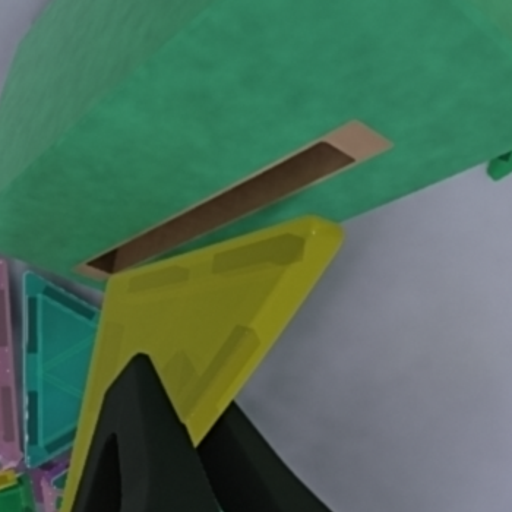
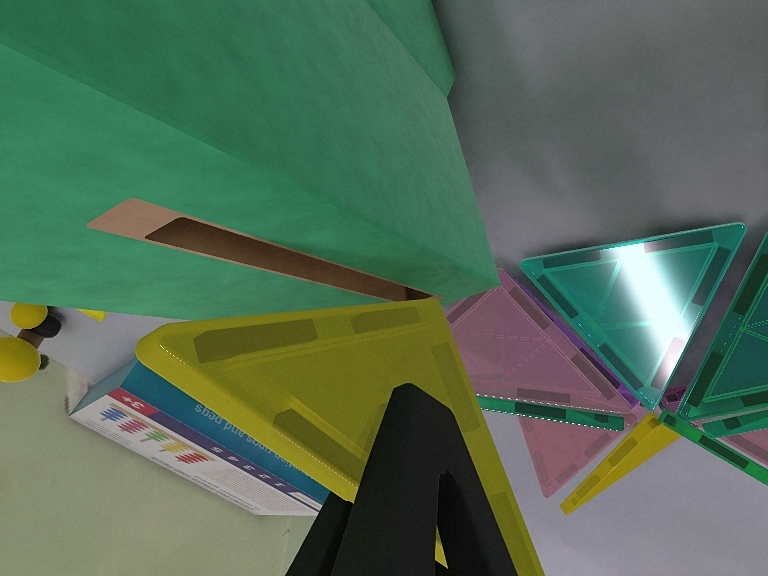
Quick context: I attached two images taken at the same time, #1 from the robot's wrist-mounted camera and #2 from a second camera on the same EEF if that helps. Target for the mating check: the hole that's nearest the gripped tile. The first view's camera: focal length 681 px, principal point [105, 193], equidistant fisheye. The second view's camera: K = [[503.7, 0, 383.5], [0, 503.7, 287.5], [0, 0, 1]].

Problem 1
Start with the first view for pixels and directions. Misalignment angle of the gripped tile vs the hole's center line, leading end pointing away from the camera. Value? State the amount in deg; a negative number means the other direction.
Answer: -9

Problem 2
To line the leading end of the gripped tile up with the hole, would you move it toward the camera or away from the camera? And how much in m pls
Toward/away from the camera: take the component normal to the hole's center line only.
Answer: Away, 0.0022 m

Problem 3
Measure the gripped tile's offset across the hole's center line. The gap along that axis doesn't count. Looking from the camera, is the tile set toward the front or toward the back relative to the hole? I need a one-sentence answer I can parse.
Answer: It is set toward the front.

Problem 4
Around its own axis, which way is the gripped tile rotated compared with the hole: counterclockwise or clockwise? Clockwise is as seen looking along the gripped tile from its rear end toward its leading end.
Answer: Counterclockwise

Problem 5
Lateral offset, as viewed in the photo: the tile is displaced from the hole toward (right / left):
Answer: Right

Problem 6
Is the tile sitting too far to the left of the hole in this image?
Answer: No
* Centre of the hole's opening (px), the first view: [193, 223]
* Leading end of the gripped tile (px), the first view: [198, 256]
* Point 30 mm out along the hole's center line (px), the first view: [166, 385]
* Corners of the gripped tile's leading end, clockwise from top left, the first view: [108, 275], [313, 211], [345, 222], [131, 281]
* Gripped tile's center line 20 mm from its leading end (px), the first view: [178, 369]
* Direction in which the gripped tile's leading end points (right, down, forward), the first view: [0.20, -0.93, 0.31]
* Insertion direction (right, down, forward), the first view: [0.19, -0.87, 0.45]
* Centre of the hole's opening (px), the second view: [335, 276]
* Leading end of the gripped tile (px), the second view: [335, 311]
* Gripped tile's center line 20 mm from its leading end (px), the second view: [373, 423]
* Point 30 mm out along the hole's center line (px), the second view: [368, 444]
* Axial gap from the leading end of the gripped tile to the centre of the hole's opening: 0.0071 m
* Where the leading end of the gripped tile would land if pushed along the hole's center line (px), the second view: [327, 273]
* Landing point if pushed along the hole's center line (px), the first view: [204, 219]

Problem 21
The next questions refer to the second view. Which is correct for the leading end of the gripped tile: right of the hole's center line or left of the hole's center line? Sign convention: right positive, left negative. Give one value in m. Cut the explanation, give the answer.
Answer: -0.0013

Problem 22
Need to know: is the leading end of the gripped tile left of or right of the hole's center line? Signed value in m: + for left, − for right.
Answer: 0.0013

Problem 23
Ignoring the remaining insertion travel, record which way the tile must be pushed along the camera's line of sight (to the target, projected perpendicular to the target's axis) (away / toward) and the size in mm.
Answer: Away, 2.6 mm

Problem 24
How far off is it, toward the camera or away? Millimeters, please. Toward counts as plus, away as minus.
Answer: +2.6 mm

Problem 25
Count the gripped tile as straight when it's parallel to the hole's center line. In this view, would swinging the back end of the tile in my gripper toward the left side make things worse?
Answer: No

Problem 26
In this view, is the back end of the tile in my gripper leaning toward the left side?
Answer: No
